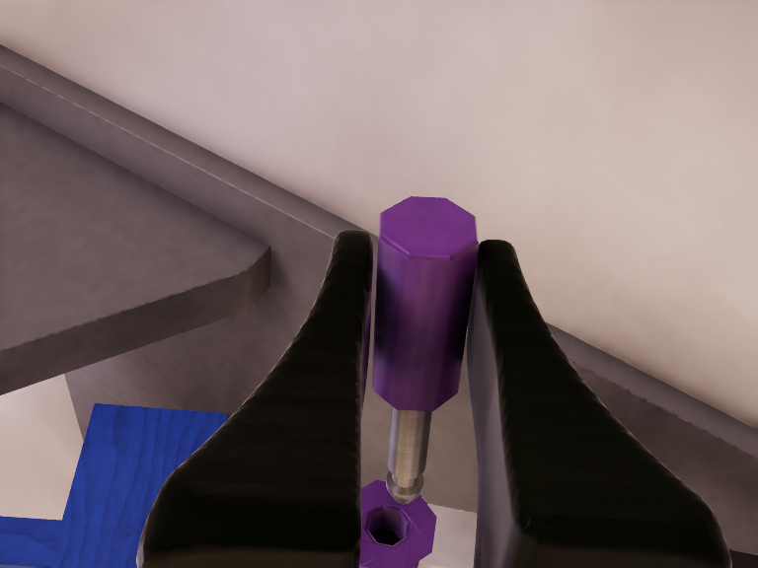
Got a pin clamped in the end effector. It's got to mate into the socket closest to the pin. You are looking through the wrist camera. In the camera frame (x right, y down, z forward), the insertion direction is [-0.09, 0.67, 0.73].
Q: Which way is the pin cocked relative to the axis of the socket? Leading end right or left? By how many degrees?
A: right, 4 degrees
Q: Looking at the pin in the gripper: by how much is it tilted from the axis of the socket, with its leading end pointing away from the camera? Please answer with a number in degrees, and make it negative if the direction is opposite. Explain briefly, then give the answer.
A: Leading end at (403, 496)
50 mm back along its center line: (418, 334)
If it were straight, that would be at (435, 354)
The difference has a component of 17.3 px farther from the camera
At about 4.34 px/mm, that's 17.3 / 4.34 = 4.0 mm
Its back end leans asin(4.0 / 50) = 5° that way, so its leading end points closer to the camera
Final answer: -5
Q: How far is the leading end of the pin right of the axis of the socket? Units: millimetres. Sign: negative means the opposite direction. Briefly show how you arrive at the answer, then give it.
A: Leading end at (403, 496), socket at (388, 525)
Gap along the axis ≈ 14.0 mm
Pushed straight in, it lands at (396, 527)
Its miss has a component of 8.7 px right
Scale that way ≈ 4.39 px/mm
Offset = 8.7 / 4.39 = 2.0 mm
Final answer: 2.0
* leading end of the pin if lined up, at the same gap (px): (394, 495)
